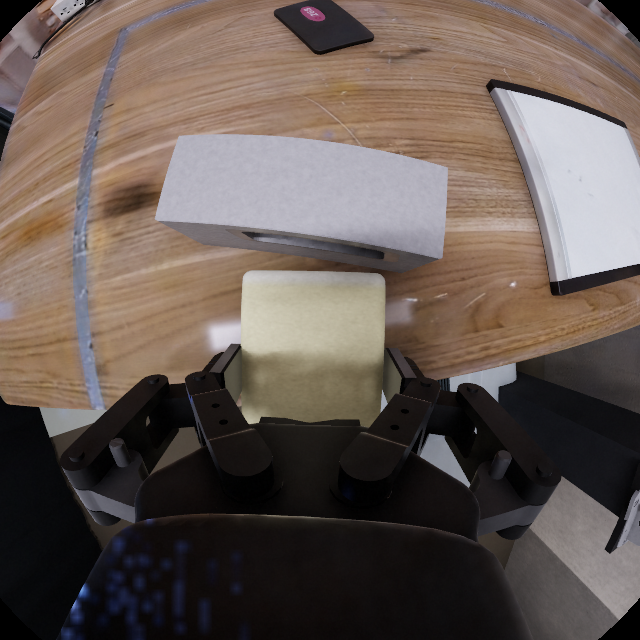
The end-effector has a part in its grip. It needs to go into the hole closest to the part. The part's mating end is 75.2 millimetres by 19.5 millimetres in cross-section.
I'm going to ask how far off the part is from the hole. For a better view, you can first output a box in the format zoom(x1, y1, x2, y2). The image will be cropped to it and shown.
zoom(150, 180, 450, 480)
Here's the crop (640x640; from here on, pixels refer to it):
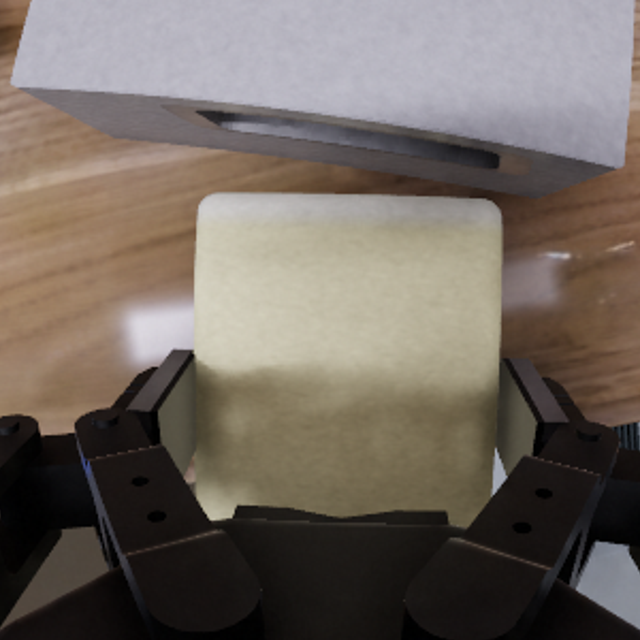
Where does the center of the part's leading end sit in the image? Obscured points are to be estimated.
[356, 197]
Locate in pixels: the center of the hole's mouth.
[352, 137]
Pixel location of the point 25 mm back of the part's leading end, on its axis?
[353, 300]
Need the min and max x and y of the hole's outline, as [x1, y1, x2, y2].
[194, 111, 500, 168]
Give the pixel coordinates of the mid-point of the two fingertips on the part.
[349, 389]
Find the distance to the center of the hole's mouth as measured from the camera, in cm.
15.6 cm
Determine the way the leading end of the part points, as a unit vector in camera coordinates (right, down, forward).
[0.02, -1.00, 0.02]
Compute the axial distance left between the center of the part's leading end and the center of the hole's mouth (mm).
15
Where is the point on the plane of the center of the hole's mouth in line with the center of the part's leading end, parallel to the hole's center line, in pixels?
[365, 139]
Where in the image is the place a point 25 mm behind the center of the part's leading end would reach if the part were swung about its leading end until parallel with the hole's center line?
[340, 298]
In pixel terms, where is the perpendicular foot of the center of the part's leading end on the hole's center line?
[343, 195]
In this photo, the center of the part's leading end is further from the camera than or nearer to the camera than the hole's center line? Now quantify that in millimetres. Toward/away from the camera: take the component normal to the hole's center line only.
Hard to tell from this view: somewhere between 3 mm nearer and 8 mm further. A closer look or another angle would help.
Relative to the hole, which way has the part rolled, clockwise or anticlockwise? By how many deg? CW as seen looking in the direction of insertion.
0 deg
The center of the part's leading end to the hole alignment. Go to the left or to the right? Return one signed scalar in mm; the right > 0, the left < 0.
-3
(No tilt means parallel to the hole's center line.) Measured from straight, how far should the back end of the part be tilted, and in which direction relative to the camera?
4°, away from the camera
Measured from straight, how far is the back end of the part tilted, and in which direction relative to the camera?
4°, toward the camera
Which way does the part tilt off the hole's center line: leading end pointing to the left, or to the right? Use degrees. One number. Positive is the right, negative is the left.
-7
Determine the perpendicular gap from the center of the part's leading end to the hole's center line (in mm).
3
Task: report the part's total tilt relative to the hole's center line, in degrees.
8
